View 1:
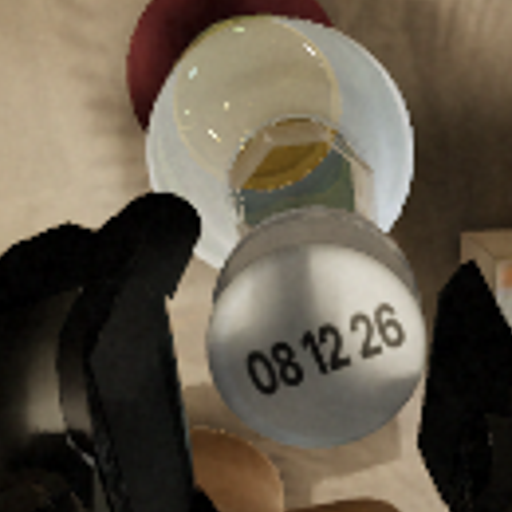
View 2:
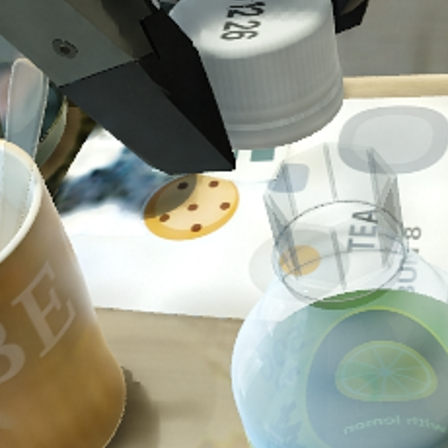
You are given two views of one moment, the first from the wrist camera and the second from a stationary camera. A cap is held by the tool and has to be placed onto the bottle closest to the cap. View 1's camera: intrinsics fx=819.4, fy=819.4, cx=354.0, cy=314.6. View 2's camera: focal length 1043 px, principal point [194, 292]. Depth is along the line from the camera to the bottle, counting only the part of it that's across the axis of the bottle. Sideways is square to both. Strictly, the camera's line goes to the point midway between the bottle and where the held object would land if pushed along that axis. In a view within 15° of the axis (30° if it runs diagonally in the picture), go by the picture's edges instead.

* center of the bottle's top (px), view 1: [306, 208]
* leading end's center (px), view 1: [316, 304]
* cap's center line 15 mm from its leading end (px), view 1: [317, 337]
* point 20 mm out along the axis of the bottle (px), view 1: [320, 236]
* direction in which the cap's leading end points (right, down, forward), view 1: [-0.04, -0.32, 0.94]
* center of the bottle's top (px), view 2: [328, 184]
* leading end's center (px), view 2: [261, 105]
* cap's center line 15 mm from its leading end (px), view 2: [251, 36]
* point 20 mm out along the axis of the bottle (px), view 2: [313, 106]
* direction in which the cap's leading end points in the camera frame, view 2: [0.16, 0.74, 0.66]
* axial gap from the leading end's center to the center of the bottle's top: 17.7 mm
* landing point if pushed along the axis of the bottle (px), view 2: [277, 173]
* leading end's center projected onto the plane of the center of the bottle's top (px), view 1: [305, 272]
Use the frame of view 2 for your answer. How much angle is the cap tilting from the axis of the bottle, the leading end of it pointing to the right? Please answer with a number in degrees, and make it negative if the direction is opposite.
-4
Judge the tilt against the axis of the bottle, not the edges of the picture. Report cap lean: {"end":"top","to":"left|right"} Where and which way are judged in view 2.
{"end":"top","to":"right"}
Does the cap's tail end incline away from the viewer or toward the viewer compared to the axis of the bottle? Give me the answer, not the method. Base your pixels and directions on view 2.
away
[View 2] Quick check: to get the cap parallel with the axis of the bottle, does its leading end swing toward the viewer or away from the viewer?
away
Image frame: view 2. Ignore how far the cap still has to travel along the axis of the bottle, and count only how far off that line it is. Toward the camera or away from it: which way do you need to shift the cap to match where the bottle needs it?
Toward
